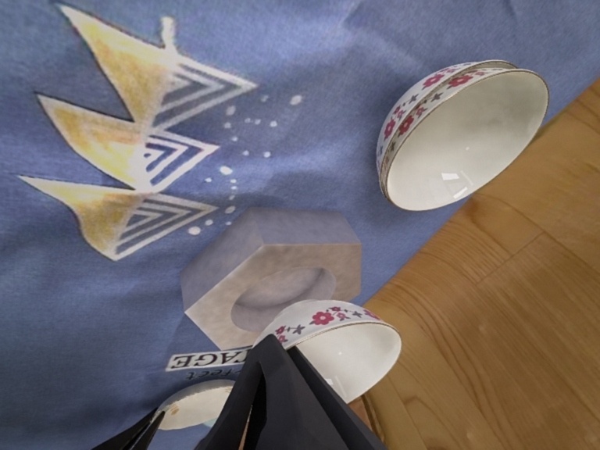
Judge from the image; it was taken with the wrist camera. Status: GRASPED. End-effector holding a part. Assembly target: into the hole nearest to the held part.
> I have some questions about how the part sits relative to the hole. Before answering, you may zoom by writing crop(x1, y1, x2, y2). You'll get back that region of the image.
crop(120, 160, 400, 440)
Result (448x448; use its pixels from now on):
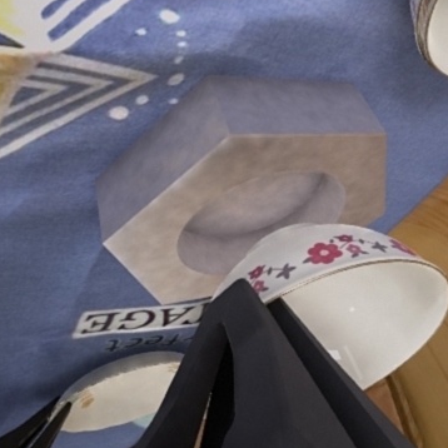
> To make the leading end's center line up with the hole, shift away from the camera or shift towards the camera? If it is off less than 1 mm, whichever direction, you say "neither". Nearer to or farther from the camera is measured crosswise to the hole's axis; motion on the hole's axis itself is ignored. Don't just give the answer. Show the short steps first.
Leading end at [289, 257], hole at [265, 227]
Gap along the axis ≈ 33.4 mm
Pushed straight in, it lands at [262, 188]
Its miss has a component of 37.4 px towards the camera
Scale that way ≈ 1.15 px/mm
Offset = 37.4 / 1.15 = 32.5 mm
Answer: Away
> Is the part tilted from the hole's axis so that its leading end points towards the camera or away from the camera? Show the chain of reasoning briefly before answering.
Leading end at [289, 257]
30 mm back along its center line: [318, 330]
If it were straight, that would be at [319, 335]
The difference has a component of 3.9 px towards the camera
At about 0.91 px/mm, that's 3.9 / 0.91 = 4.3 mm
Its rear end leans asin(4.3 / 30) = 8° that way, so its leading end points away from the camera
Answer: Away
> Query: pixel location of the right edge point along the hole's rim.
[345, 194]
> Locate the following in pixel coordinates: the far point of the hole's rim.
[279, 262]
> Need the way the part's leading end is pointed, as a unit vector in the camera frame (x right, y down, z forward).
[-0.33, -0.58, 0.74]
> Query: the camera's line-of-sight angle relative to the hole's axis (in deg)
62
